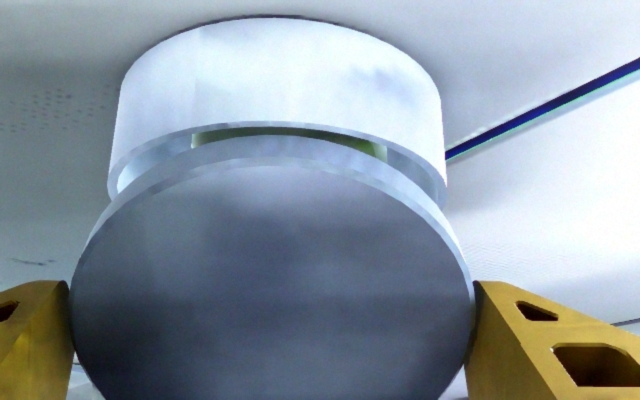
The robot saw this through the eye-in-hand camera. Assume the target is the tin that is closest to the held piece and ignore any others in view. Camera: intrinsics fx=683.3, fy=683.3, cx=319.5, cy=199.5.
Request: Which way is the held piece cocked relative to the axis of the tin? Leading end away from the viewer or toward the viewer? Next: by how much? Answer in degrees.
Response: 35 degrees away

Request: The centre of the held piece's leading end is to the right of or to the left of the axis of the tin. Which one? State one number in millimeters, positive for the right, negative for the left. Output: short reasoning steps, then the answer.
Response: Leading end at [275, 307], tin at [279, 204]
Gap along the axis ≈ 21.3 mm
Pushed straight on, it lands at [279, 198]
Its miss has a component of 0.8 px to the left
Scale that way ≈ 5.2 px/mm
Offset = 0.8 / 5.2 = 0.2 mm
=> -0.2

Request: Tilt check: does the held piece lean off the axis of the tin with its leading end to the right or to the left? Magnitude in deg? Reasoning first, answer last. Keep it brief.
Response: Leading end at [275, 307]
10 mm back along its center line: [274, 347]
If it were straight, that would be at [273, 364]
The difference has a component of 0.3 px to the right
At about 5.93 px/mm, that's 0.3 / 5.93 = 0.1 mm
Its tail end leans asin(0.1 / 10) = 1° that way, so its leading end points to the left
=> 1 degree left

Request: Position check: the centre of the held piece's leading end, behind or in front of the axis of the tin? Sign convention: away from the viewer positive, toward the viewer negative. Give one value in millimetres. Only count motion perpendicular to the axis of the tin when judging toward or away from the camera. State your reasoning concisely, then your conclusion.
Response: Leading end at [275, 307], tin at [279, 204]
Gap along the axis ≈ 21.3 mm
Pushed straight on, it lands at [279, 198]
Its miss has a component of 6.5 px toward the viewer
Scale that way ≈ 2.06 px/mm
Offset = 6.5 / 2.06 = 3.2 mm
=> -3.2
